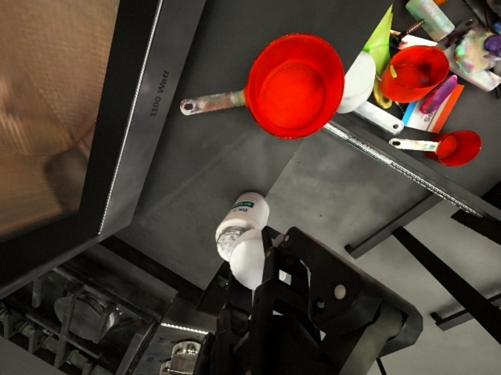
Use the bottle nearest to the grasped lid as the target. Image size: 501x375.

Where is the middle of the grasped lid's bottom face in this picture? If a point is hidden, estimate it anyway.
(260, 253)
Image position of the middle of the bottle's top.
(234, 248)
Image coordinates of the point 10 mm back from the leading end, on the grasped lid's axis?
(259, 259)
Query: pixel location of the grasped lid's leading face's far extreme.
(252, 275)
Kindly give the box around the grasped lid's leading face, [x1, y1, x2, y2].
[234, 228, 288, 277]
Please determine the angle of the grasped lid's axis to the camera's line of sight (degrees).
32
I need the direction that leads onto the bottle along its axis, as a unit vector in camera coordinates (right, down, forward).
[0.19, -0.30, 0.93]
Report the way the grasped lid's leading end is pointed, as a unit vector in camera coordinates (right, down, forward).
[0.19, -0.18, 0.97]
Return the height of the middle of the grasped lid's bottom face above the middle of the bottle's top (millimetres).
6.4
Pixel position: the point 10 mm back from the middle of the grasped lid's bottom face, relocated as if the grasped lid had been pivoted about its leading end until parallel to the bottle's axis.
(259, 260)
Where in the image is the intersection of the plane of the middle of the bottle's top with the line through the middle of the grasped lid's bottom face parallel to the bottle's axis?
(261, 249)
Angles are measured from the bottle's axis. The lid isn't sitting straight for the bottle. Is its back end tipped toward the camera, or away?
Toward
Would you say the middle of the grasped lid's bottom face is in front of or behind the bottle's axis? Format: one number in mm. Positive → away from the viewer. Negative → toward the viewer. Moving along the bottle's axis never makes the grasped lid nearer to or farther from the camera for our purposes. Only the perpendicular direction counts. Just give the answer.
-10.1
